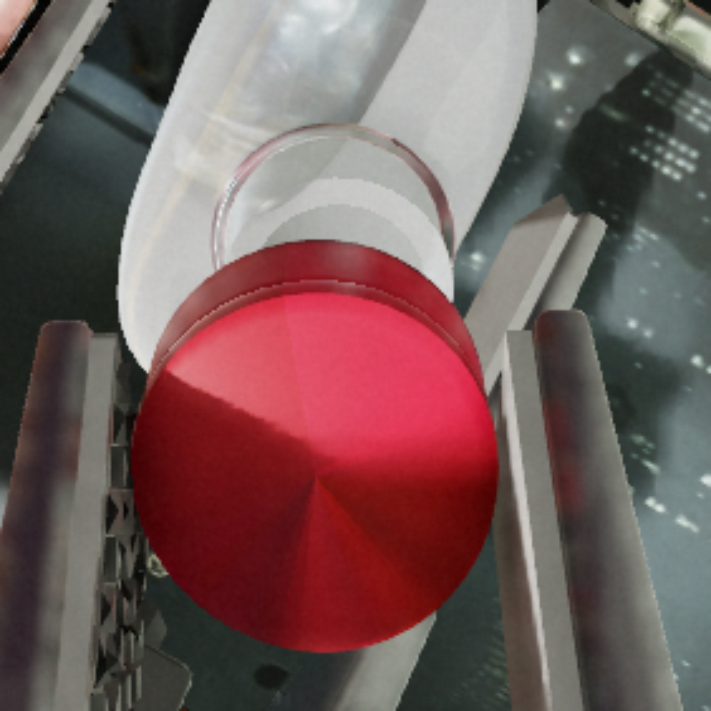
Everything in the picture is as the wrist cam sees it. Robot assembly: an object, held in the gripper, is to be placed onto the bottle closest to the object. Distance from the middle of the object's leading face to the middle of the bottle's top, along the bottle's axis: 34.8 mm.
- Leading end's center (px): (317, 407)
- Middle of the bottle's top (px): (338, 289)
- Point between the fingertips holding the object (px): (314, 418)
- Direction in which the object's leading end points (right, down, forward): [0.04, -0.13, 0.99]
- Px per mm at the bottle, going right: 9.2
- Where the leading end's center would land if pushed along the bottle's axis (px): (310, 282)
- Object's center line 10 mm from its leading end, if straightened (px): (320, 453)
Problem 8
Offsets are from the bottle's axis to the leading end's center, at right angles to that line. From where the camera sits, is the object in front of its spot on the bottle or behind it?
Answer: in front
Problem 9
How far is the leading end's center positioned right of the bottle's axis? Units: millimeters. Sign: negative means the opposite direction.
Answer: -3.0
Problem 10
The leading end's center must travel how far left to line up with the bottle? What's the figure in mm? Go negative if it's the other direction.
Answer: -3.0
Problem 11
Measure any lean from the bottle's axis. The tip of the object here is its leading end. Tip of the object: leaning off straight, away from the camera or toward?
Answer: Away
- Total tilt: 5°
